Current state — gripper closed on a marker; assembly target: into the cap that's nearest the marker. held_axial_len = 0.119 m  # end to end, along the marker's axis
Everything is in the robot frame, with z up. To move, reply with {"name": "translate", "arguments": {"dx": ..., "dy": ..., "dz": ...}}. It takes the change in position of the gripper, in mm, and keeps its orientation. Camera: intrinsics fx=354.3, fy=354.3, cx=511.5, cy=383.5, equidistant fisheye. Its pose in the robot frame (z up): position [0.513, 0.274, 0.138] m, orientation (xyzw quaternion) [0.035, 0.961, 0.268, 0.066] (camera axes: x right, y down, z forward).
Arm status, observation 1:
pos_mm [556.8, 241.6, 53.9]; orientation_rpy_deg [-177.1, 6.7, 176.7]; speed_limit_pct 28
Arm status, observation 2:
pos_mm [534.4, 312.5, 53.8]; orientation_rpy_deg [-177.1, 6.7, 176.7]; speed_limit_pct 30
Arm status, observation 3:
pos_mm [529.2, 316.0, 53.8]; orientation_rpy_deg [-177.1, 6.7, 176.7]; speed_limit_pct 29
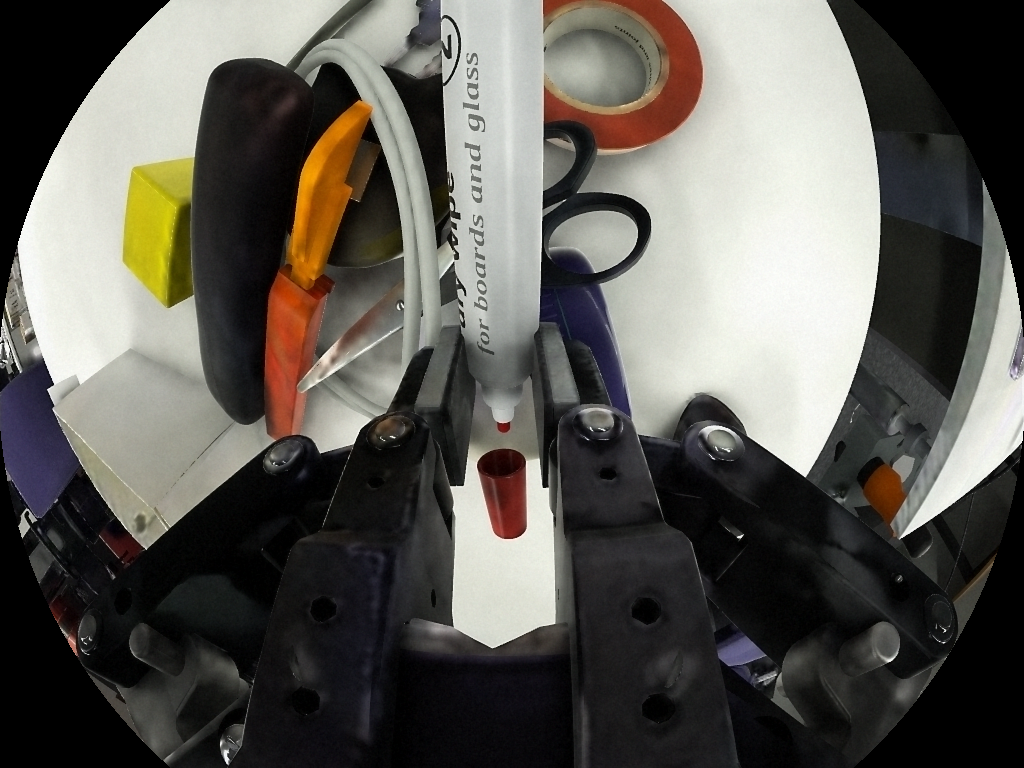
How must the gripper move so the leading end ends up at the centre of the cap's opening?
{"name": "translate", "arguments": {"dx": 0.5, "dy": 5.8, "dz": 8.2}}
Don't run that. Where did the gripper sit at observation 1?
[556.8, 241.6, 53.9]
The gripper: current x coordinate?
529.2
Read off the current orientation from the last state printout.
[-177.1, 6.7, 176.7]
